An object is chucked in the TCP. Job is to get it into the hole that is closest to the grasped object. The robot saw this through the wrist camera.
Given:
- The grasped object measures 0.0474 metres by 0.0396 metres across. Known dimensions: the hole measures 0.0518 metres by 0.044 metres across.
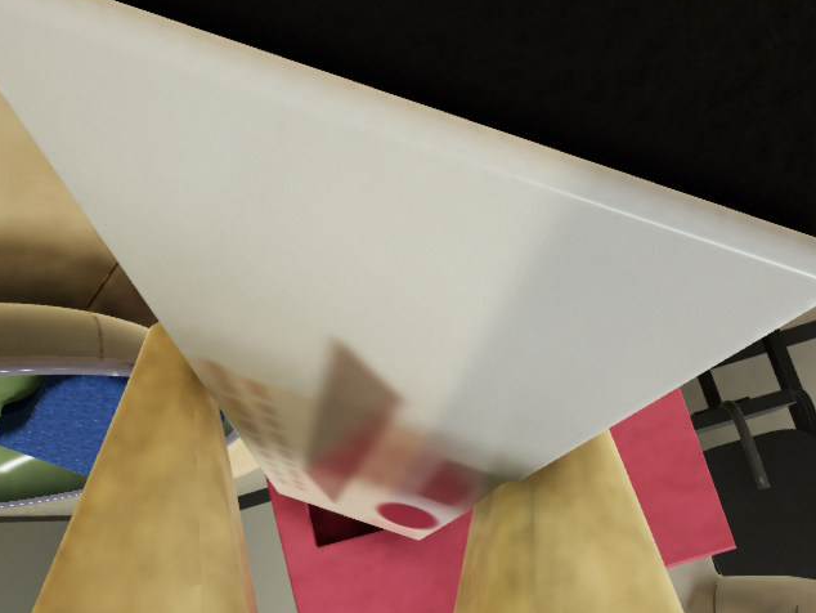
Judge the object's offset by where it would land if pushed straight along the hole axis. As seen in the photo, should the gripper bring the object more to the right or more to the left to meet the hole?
It should bring it more to the right.
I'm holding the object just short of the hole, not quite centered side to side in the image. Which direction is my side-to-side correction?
Rightward.
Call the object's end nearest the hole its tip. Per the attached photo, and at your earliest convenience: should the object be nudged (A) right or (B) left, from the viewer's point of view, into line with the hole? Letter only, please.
A
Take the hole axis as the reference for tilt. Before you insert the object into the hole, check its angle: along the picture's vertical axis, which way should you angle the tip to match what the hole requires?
Up
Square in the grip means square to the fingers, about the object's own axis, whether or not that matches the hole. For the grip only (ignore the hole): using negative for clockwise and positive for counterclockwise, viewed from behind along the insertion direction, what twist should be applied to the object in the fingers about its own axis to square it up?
18°
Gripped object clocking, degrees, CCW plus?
-18°
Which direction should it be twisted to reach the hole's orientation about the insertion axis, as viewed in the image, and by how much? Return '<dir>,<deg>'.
counterclockwise,33
